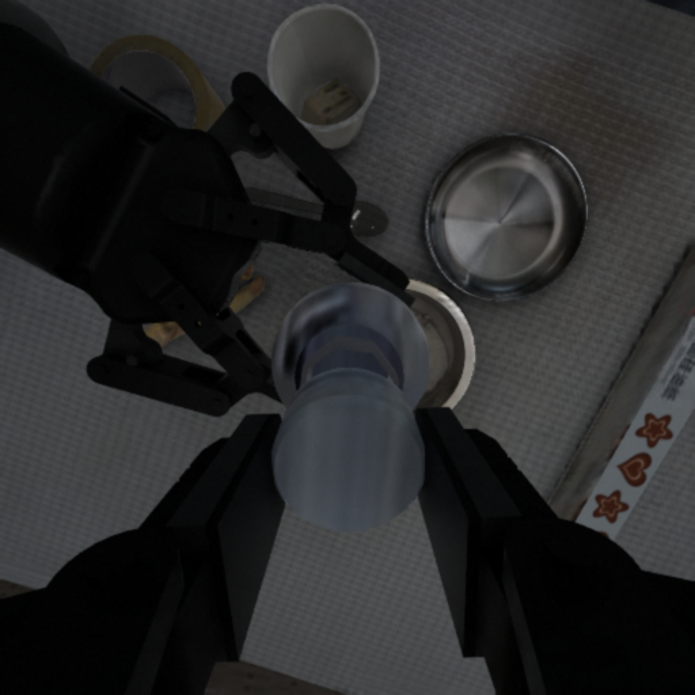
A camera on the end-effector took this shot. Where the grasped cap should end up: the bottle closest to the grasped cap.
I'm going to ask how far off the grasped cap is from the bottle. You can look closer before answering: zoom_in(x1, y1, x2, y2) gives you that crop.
zoom_in(210, 310, 460, 560)
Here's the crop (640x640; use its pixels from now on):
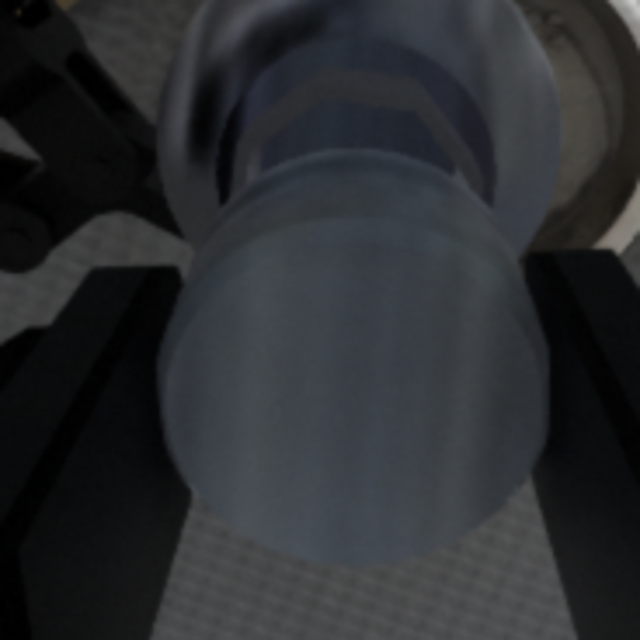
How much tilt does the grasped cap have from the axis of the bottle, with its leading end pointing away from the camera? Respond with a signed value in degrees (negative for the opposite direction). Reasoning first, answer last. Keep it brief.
If it were straight, the grasped cap would be seen about 22° from end-on
It's seen about 29° from end-on
Its rear end leans 29 - 22 = 7° farther from the camera, so its leading end points closer to the camera
=> -7
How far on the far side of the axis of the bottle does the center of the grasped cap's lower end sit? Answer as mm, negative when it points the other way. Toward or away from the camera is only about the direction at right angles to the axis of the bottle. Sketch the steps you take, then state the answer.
Leading end at (355, 304), bottle at (352, 211)
Gap along the axis ≈ 4.8 mm
Pushed straight on, it lands at (356, 286)
Its miss has a component of 74.8 px farther from the camera
Scale that way ≈ 9.74 px/mm
Offset = 74.8 / 9.74 = 7.7 mm
=> +7.7
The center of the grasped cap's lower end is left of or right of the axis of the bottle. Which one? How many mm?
1.0 mm right
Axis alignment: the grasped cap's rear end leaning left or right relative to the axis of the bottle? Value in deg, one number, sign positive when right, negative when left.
+2
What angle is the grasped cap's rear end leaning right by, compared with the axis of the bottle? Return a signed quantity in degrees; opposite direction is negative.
+2
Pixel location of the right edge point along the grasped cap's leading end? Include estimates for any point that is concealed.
(521, 316)
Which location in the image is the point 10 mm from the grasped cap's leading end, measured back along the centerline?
(354, 364)
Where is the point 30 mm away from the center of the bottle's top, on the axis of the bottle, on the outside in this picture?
(339, 339)
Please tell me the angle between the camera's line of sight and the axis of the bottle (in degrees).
16
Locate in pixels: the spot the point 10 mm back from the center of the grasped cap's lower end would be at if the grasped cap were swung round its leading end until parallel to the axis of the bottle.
(352, 350)
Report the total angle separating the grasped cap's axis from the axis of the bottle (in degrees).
8
